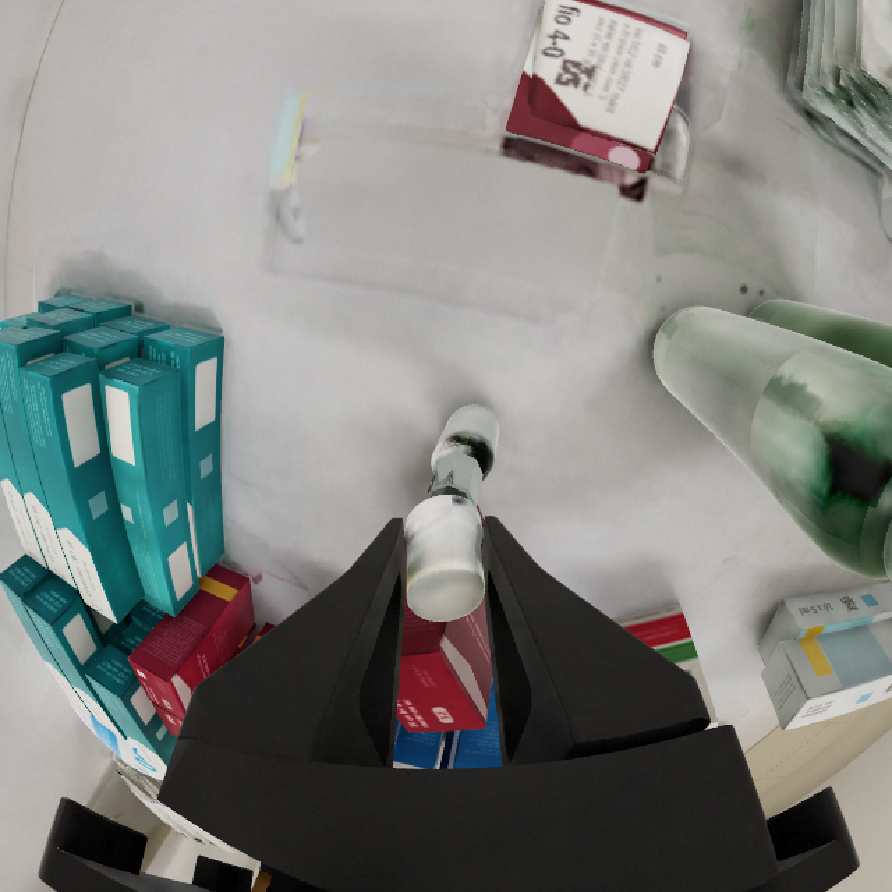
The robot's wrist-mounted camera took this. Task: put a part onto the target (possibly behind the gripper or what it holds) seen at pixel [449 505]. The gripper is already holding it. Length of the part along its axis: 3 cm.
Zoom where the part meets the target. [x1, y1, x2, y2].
[340, 380, 570, 610]
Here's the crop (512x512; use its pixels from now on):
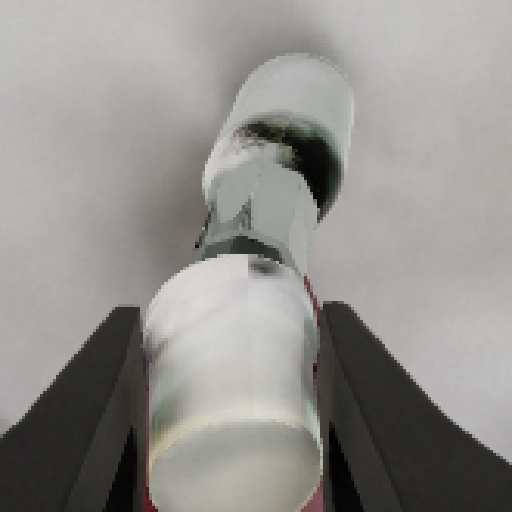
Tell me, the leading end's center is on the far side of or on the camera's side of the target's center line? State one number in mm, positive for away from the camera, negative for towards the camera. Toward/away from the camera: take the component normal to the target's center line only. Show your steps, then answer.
Leading end at [228, 322], target at [242, 278]
Gap along the axis ≈ 16.8 mm
Pushed straight on, it lands at [248, 257]
Its miss has a component of 22.0 px towards the camera
Scale that way ≈ 5.93 px/mm
Offset = 22.0 / 5.93 = 3.7 mm
Answer: -3.7
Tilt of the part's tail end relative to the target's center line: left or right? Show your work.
Leading end at [228, 322]
20 mm back along its center line: [232, 422]
If it were straight, that would be at [197, 419]
The difference has a component of 34.4 px right
At about 9.07 px/mm, that's 34.4 / 9.07 = 3.8 mm
Its tail end leans asin(3.8 / 20) = 11° that way, so its leading end points left
Answer: Right
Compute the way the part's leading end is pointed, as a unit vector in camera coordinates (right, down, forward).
[-0.03, -0.40, 0.92]
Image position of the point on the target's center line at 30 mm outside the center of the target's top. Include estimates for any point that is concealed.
[202, 406]
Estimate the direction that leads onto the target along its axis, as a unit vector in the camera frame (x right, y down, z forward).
[0.16, -0.39, 0.91]
